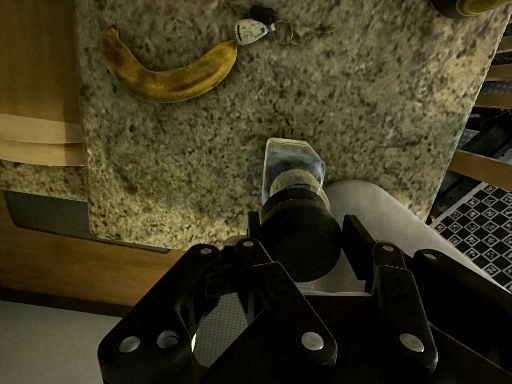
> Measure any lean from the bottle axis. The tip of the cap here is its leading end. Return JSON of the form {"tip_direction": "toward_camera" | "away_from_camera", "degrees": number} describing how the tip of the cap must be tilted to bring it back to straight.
{"tip_direction": "away_from_camera", "degrees": 10}
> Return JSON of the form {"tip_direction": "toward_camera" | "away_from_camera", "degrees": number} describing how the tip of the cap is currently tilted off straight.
{"tip_direction": "toward_camera", "degrees": 10}
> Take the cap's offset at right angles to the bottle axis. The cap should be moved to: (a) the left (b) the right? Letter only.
b
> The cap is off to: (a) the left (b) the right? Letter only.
a
